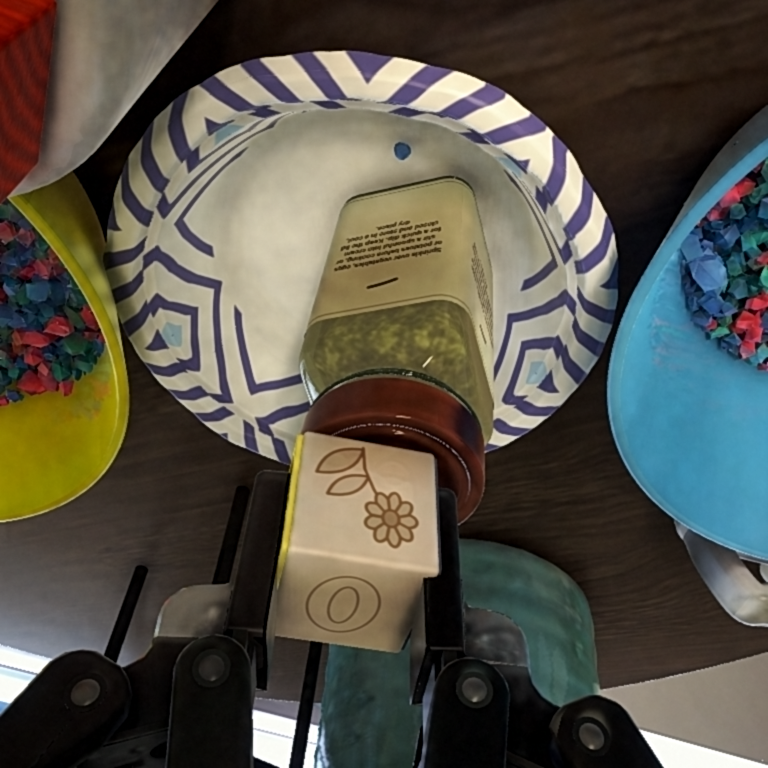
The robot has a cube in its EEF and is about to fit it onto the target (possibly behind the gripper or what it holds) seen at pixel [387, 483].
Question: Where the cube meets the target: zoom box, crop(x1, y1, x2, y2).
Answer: crop(110, 240, 520, 650)
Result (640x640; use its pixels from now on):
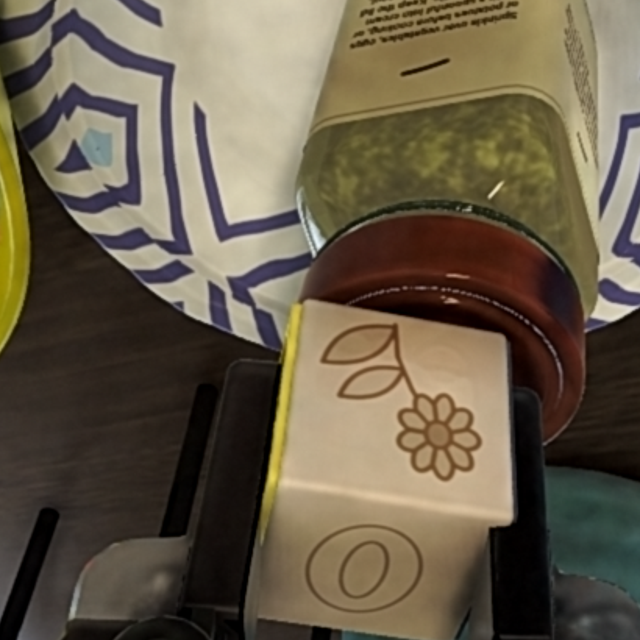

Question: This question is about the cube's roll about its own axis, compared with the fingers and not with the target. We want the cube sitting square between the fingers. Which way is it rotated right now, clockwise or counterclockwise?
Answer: Right now it's rotated clockwise, by 7°.

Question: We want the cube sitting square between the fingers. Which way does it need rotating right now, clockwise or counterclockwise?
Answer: It needs rotating counterclockwise, by 7°.

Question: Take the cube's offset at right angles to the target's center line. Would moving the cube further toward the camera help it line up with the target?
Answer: No

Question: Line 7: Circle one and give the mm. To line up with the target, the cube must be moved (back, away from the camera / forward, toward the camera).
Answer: Back, away from the camera, 2.8 mm

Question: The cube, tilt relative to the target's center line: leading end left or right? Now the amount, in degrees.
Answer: Left, 4°

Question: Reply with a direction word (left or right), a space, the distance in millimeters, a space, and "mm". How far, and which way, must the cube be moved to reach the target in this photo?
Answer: right 7.3 mm

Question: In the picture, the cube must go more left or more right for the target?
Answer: More right

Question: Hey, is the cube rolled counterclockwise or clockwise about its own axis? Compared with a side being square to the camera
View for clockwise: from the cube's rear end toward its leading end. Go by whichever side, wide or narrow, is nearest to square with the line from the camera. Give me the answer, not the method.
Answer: Clockwise
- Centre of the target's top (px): (432, 380)
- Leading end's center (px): (380, 384)
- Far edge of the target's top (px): (418, 470)
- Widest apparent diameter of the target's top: 302 px
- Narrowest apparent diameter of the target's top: 195 px
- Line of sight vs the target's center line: 50°
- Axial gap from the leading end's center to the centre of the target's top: 4.3 mm
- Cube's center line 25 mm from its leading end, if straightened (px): (356, 537)
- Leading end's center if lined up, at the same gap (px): (430, 404)
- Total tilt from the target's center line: 4°
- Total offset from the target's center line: 7.8 mm
